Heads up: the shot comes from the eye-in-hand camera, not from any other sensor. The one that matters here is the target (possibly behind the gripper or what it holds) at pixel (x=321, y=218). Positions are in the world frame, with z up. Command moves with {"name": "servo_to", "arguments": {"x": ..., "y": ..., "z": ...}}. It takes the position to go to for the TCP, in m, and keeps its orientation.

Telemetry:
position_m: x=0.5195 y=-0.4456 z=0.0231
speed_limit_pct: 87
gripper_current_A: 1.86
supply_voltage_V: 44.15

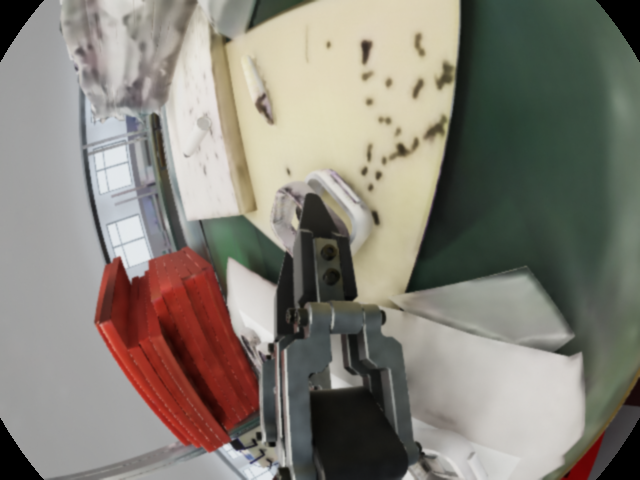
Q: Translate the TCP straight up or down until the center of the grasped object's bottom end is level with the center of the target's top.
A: {"name": "servo_to", "arguments": {"x": 0.5195, "y": -0.4456, "z": 0.0183}}
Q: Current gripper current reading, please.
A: 1.86 A
